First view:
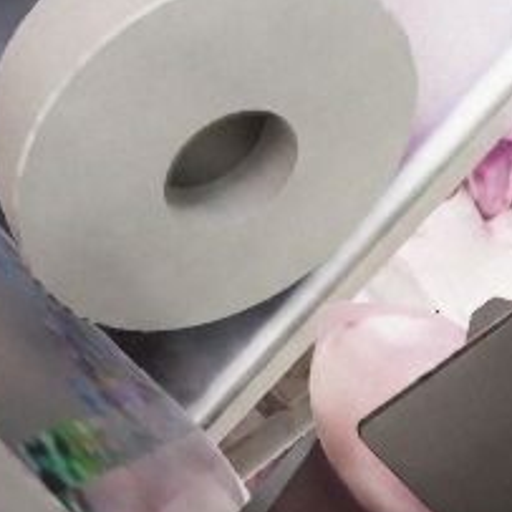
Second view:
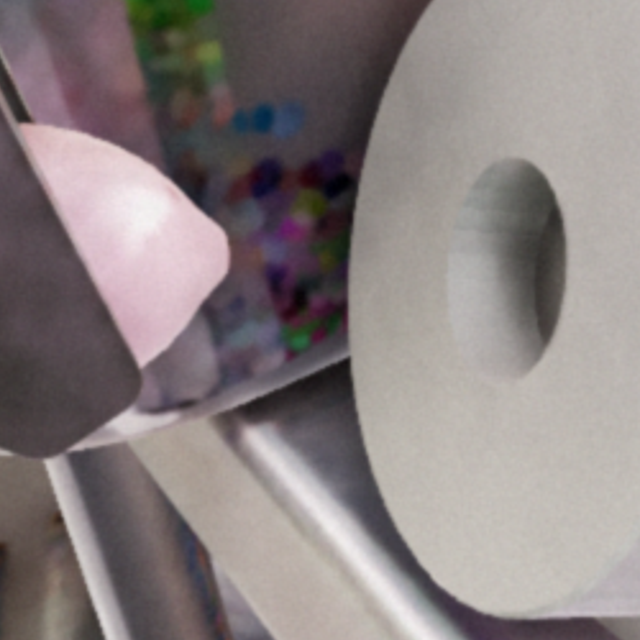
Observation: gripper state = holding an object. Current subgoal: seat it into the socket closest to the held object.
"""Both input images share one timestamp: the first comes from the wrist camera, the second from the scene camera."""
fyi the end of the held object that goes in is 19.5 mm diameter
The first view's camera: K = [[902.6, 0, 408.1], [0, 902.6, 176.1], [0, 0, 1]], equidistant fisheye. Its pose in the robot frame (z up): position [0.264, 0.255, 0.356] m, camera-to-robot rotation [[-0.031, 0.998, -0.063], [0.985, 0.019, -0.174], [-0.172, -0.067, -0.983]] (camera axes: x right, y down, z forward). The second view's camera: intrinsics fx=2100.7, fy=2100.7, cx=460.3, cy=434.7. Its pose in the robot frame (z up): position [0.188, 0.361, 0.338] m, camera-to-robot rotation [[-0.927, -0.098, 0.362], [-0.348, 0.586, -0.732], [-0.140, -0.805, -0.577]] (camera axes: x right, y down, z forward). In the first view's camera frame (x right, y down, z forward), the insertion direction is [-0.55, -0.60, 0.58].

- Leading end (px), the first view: (330, 310)
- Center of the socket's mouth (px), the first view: (232, 172)
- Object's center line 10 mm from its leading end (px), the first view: (379, 369)
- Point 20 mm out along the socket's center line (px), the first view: (301, 265)
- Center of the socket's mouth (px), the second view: (504, 271)
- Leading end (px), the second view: (225, 252)
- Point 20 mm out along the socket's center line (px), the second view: (309, 257)
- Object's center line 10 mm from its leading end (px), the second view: (113, 259)
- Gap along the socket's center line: 27.8 mm
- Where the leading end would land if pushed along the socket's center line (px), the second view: (501, 271)
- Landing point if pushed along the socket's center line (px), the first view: (231, 174)

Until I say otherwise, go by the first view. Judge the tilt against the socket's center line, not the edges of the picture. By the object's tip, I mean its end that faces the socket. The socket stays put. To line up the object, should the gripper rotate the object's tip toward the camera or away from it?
Rotate the tip 8° away from the camera.

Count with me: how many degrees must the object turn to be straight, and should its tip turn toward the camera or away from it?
8 degrees, away from the camera.

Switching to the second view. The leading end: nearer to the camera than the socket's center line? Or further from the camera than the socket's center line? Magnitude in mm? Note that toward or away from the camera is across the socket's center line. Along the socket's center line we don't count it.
Further, 0.4 mm
